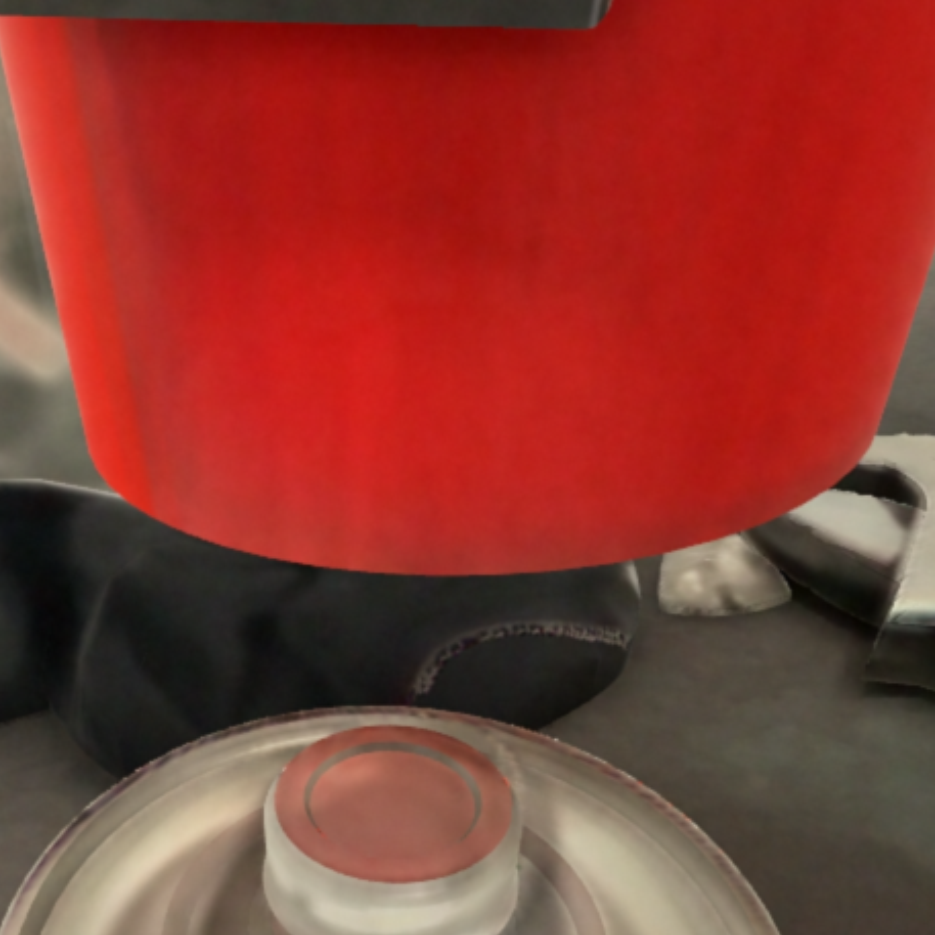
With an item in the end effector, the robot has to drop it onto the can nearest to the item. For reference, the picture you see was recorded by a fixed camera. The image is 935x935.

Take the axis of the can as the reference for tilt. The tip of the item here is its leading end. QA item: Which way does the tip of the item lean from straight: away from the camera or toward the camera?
The tip leans 2° away from the camera.
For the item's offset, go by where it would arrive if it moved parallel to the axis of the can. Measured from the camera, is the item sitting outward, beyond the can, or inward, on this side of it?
Outward
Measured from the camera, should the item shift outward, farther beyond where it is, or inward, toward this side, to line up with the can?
Inward
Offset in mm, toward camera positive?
-14 mm
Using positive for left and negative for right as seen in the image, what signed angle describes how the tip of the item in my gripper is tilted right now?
-2°
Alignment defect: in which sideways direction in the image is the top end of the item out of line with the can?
Left
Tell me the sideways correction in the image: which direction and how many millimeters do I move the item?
Left, 3 mm
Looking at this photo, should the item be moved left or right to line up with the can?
It should be moved left.
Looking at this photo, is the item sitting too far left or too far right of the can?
It's sitting too far right.
